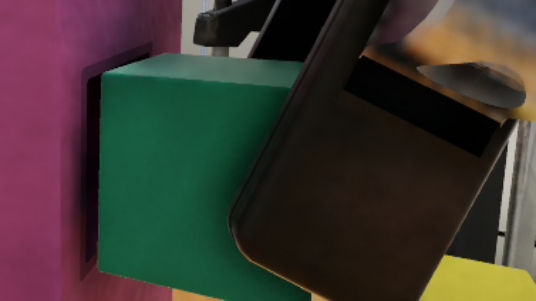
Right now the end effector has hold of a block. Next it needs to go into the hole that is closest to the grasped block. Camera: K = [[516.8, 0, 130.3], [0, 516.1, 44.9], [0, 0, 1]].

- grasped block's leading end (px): (133, 147)
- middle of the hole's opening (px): (121, 144)
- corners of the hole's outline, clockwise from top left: (87, 79), (149, 51), (146, 191), (85, 264)
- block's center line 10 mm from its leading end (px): (192, 155)
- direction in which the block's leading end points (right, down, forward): [-0.93, -0.06, 0.35]
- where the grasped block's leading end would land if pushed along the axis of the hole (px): (107, 143)
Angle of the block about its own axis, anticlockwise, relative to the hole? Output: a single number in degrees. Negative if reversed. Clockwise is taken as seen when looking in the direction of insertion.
-3
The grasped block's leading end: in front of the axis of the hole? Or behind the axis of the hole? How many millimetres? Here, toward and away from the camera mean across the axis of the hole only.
7.3 mm in front
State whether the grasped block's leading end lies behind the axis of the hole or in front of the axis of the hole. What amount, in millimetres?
7.3 mm in front
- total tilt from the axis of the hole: 1°
